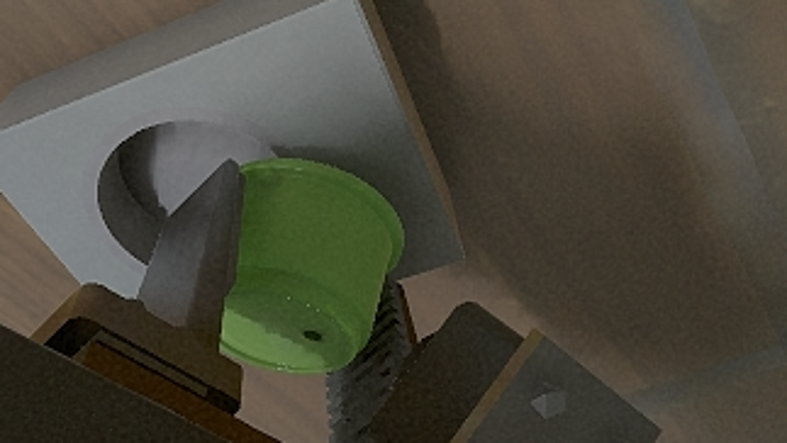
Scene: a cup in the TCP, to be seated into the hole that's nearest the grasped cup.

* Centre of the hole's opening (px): (200, 207)
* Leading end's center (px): (306, 225)
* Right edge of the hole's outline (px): (299, 223)
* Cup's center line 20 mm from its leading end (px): (287, 292)
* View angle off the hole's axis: 39°
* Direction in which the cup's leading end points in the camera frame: [0.17, -0.71, 0.68]
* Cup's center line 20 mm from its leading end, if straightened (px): (303, 280)
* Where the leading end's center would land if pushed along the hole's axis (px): (307, 207)
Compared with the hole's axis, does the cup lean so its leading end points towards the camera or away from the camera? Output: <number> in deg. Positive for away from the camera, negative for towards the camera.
-15
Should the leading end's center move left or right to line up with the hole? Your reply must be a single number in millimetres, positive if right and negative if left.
-27.5
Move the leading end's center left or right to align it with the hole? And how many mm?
27.5 mm left
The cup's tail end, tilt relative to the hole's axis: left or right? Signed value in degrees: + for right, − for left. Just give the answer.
-8
